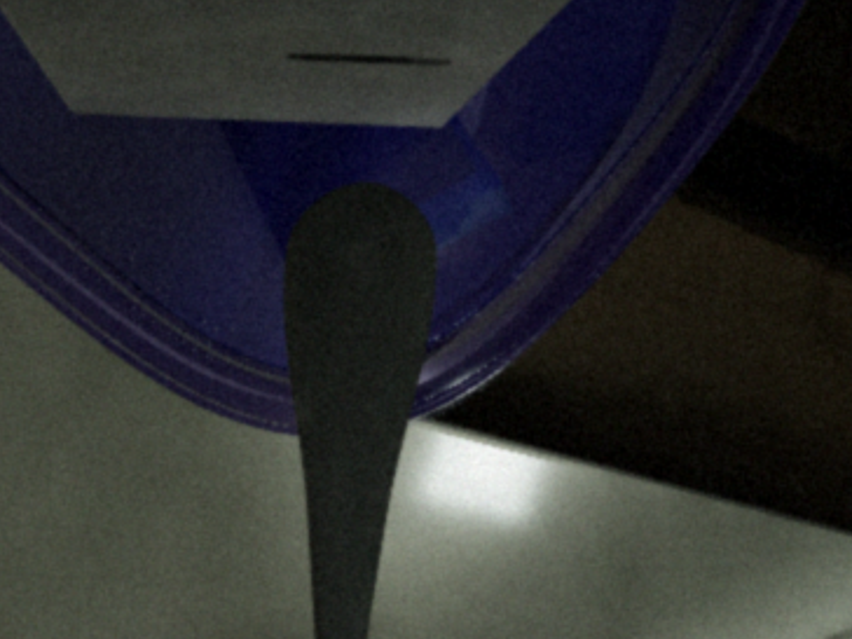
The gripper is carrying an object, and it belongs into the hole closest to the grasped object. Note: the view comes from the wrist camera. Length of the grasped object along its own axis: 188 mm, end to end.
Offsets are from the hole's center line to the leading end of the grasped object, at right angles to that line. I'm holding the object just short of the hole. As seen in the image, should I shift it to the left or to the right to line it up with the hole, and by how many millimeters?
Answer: To the left, 0.7 mm

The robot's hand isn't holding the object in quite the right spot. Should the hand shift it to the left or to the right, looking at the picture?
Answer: It should shift it to the left.

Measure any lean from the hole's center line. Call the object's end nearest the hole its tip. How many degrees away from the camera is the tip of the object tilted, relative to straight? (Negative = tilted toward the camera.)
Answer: 2.3°

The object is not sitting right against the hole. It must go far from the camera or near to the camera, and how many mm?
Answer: Far from the camera, by 5.4 mm.

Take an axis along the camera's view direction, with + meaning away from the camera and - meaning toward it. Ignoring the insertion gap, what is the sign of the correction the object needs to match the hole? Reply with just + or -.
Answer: +

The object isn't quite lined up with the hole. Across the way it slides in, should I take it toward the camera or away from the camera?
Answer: away
